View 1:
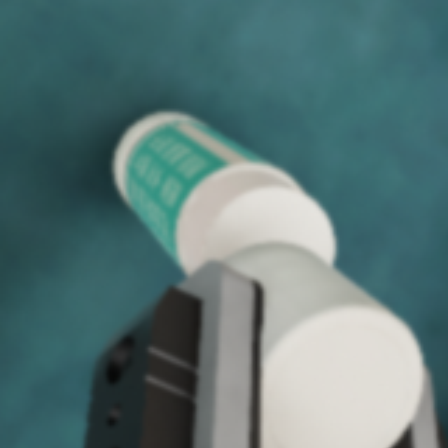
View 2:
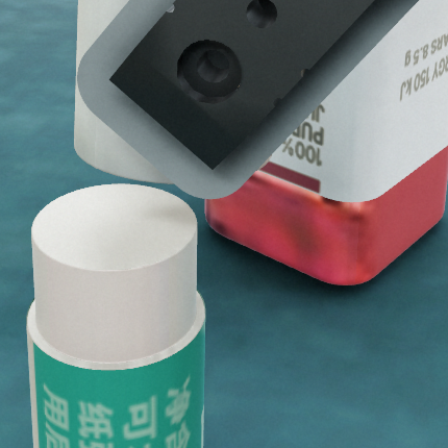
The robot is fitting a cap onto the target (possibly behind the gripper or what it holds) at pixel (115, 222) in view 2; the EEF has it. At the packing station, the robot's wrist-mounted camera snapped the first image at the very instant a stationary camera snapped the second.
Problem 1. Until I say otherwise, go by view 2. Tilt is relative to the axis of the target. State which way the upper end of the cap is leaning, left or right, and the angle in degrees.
Right, 3 degrees
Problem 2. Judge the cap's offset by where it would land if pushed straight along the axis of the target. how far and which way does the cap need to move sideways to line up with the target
7.8 mm left
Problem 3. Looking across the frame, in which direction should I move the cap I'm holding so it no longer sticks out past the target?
To the left.
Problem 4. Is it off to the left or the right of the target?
right
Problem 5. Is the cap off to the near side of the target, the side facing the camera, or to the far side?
near
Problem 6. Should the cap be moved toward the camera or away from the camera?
away from the camera
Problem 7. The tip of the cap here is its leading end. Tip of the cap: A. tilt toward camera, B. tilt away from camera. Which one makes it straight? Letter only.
B
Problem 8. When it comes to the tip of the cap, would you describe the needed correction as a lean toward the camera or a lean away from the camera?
Away
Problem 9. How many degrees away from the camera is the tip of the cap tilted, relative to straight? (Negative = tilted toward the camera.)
-7°
